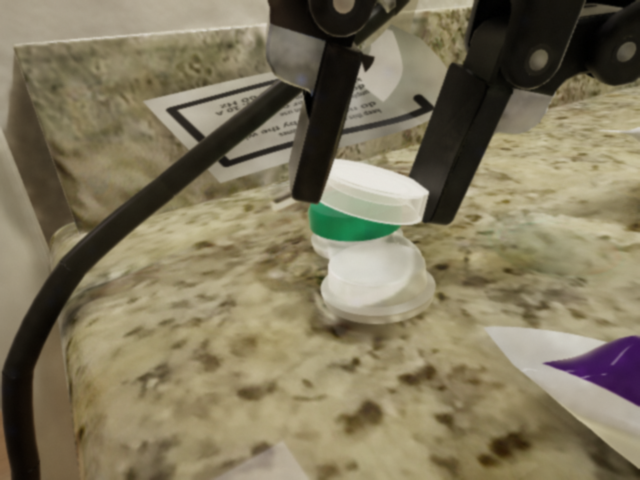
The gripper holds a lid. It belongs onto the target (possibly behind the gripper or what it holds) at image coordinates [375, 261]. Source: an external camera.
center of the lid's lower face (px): (364, 202)
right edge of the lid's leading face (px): (422, 216)
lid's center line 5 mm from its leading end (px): (369, 184)
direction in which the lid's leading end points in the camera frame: [-0.23, 0.91, 0.35]
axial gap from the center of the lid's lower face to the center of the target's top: 1.7 cm
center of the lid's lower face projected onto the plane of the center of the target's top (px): (367, 255)
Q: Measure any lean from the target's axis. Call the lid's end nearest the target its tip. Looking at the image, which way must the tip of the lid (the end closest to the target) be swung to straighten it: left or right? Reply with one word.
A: right
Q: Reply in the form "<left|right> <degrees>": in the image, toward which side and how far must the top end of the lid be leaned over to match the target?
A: left 17.9
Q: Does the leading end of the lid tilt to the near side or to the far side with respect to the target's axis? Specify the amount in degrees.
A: near side, 5.8°
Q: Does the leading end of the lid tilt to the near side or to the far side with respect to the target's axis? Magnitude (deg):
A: near side, 5.8°
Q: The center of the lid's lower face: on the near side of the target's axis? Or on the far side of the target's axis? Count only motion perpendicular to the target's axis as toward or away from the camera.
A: far side
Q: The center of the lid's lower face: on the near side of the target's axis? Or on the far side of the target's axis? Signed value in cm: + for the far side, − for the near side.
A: 0.3
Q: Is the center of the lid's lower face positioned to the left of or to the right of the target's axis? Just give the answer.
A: left
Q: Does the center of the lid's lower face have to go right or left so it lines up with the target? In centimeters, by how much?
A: right, 0.2 cm
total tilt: 18.8°
